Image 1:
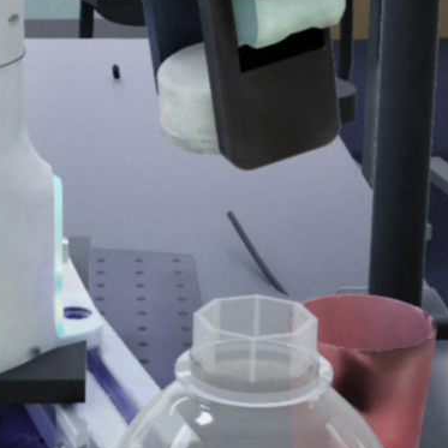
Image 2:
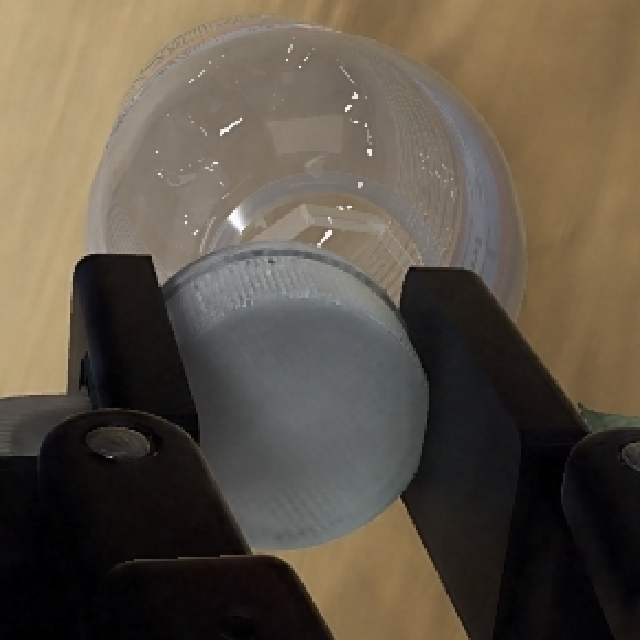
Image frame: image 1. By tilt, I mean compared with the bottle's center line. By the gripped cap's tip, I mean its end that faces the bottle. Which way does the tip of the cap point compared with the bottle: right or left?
Right
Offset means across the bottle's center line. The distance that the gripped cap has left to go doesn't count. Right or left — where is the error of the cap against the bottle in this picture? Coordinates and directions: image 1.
Left
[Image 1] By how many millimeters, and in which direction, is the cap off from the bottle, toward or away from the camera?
8.8 mm away from the camera
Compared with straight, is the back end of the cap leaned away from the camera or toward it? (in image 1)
Toward the camera
